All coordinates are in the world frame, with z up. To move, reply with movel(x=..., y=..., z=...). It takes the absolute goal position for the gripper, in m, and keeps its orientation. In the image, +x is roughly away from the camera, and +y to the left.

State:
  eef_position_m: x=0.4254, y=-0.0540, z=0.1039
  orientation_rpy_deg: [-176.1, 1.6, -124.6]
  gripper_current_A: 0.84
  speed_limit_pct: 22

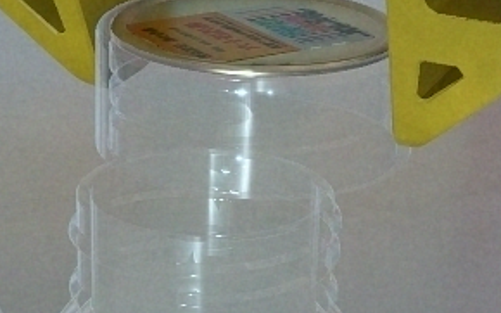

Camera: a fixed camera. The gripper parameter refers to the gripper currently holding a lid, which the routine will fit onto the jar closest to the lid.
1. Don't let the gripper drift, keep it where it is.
movel(x=0.4254, y=-0.0540, z=0.1039)
